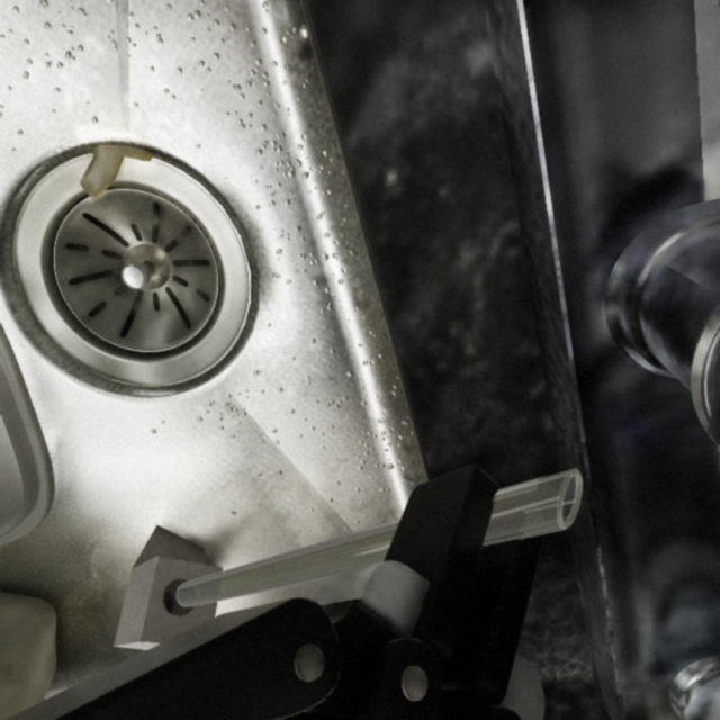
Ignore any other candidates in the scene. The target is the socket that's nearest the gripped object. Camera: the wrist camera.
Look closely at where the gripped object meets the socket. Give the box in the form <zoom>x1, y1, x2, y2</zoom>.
<zoom>120, 540, 240, 660</zoom>
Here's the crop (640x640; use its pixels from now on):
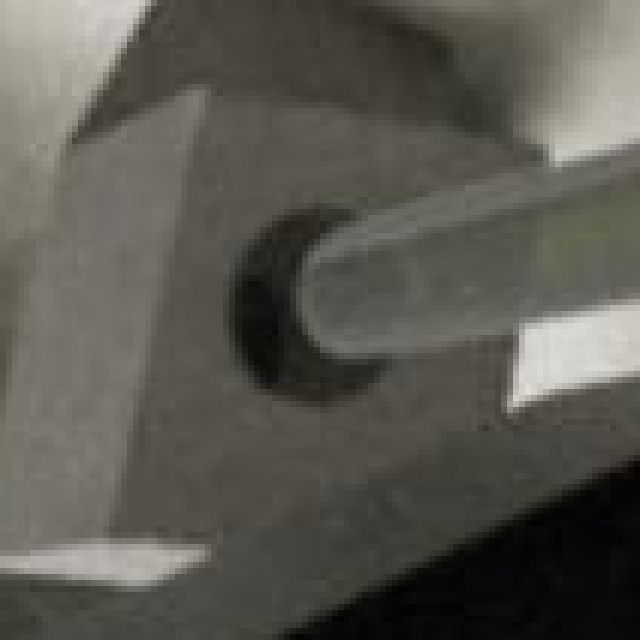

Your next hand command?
It's lined up and straight, so guide it straight in.
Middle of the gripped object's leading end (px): (358, 291)
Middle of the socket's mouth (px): (320, 305)
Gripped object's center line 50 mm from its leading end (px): (613, 228)
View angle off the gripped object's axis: 20°
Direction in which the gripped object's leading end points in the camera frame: [-0.56, 0.37, 0.74]
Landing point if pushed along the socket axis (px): (300, 309)
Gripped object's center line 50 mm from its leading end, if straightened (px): (614, 212)
